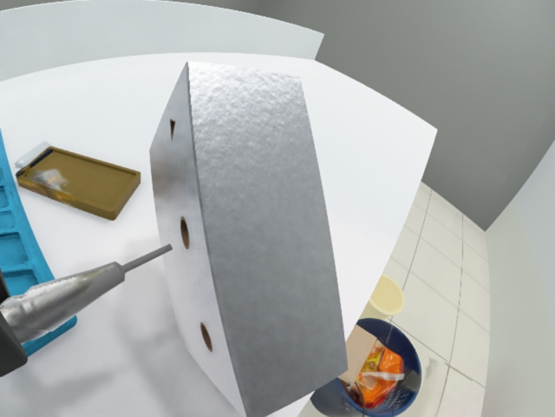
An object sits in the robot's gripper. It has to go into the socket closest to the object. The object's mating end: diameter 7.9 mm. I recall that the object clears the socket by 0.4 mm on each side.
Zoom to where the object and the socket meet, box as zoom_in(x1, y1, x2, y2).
zoom_in(60, 170, 210, 320)
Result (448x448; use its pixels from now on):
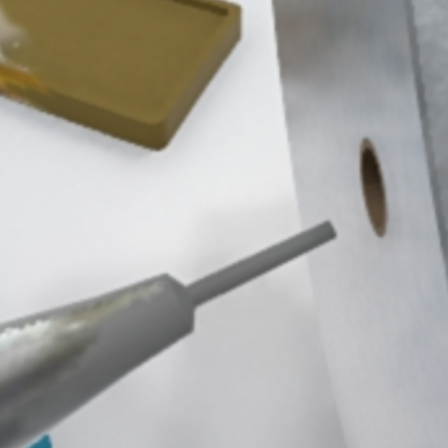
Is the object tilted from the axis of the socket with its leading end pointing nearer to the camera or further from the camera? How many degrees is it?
further, 2.0°
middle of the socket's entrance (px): (372, 187)
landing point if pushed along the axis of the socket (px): (376, 221)
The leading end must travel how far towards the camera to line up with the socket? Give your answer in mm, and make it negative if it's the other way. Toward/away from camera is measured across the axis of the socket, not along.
0.7
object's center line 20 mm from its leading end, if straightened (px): (145, 259)
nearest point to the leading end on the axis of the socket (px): (327, 194)
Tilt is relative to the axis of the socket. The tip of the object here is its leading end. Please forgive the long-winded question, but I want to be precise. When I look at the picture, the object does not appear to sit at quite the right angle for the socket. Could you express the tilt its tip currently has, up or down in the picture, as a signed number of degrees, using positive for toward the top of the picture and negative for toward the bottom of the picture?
+15.0°
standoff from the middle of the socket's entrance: 4.9 mm
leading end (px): (332, 228)
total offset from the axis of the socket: 3.6 mm
